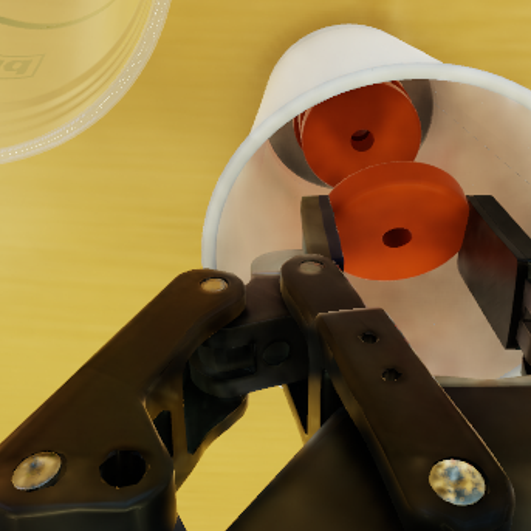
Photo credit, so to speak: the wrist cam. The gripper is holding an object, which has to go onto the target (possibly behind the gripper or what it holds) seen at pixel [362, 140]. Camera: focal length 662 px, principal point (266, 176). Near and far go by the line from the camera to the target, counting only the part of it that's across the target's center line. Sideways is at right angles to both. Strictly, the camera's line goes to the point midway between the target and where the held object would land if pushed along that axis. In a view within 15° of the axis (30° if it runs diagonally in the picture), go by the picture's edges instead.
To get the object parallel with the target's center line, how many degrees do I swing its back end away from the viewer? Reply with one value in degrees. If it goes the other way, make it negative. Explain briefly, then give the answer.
Leading end at (390, 211)
10 mm back along its center line: (397, 240)
If it were straight, that would be at (398, 230)
The difference has a component of 11.0 px away from the viewer
At about 3.45 px/mm, that's 11.0 / 3.45 = 3.2 mm
Its back end leans asin(3.2 / 10) = 19° that way, so its leading end points toward the viewer
So: -19
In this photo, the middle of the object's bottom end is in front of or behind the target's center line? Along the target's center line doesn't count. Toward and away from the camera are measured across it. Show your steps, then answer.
Leading end at (390, 211), target at (362, 140)
Gap along the axis ≈ 41.4 mm
Pushed straight on, it lands at (366, 150)
Its miss has a component of 10.7 px away from the viewer
Scale that way ≈ 2.89 px/mm
Offset = 10.7 / 2.89 = 3.7 mm
So: behind
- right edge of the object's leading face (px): (462, 190)
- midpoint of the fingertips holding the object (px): (392, 226)
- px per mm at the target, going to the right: 3.2
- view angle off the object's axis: 49 degrees
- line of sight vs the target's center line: 23 degrees
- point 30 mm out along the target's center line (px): (378, 181)
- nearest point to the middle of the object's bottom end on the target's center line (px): (386, 199)
